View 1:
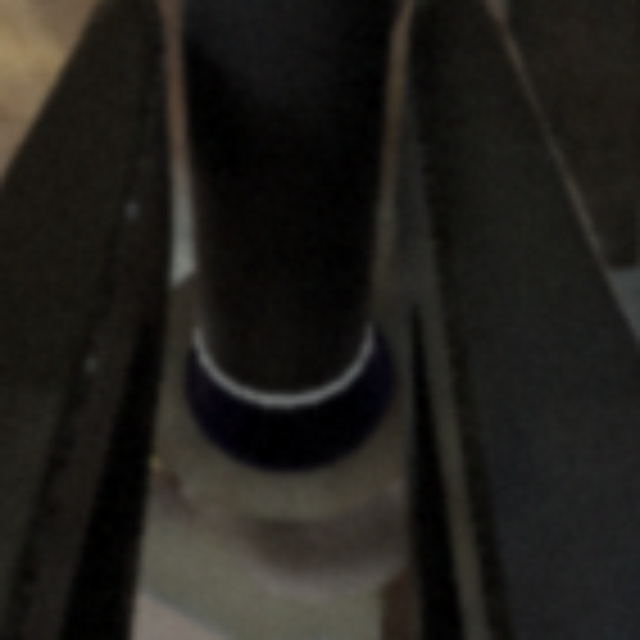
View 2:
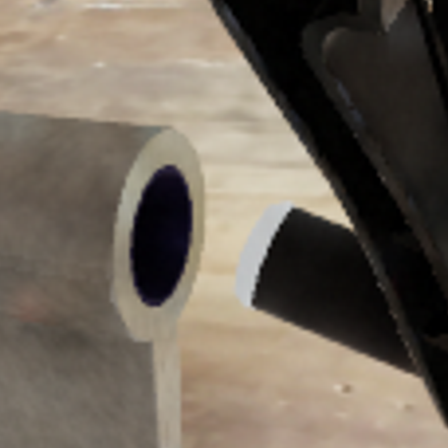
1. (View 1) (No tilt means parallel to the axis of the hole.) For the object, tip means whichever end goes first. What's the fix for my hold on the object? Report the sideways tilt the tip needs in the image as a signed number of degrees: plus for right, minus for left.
4°
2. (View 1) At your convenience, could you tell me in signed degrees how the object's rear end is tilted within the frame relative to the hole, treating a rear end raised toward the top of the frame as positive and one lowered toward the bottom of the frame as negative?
+16°
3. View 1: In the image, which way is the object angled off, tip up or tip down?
Tip down
